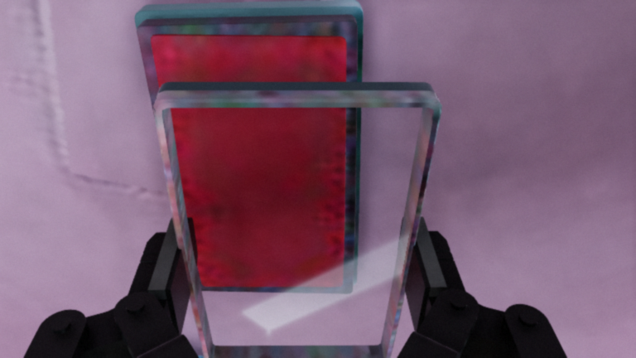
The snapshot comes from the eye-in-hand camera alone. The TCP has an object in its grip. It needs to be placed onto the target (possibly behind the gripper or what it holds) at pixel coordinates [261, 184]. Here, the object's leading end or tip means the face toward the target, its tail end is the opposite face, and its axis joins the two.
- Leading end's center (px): (296, 246)
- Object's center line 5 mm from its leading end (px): (297, 256)
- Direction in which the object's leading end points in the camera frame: [-0.04, -0.62, 0.78]
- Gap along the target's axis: 24 mm
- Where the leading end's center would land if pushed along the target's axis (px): (300, 205)
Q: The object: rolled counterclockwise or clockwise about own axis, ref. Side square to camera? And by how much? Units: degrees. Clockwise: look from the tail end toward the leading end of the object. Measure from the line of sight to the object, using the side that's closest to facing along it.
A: 0°
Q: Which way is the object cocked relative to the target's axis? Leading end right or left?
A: Left
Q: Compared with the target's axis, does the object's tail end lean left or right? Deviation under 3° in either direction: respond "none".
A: Right
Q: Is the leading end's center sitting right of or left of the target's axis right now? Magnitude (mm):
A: Right, 16 mm
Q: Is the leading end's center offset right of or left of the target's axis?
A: Right
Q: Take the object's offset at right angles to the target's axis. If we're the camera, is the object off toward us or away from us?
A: away from us
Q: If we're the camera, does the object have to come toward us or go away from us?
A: toward us
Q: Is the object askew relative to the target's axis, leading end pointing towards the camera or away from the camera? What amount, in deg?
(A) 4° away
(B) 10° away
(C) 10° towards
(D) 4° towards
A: D
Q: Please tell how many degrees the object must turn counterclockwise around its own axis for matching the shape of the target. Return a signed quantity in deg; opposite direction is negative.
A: 3
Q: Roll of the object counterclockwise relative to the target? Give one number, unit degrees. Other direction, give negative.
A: -3
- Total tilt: 5°
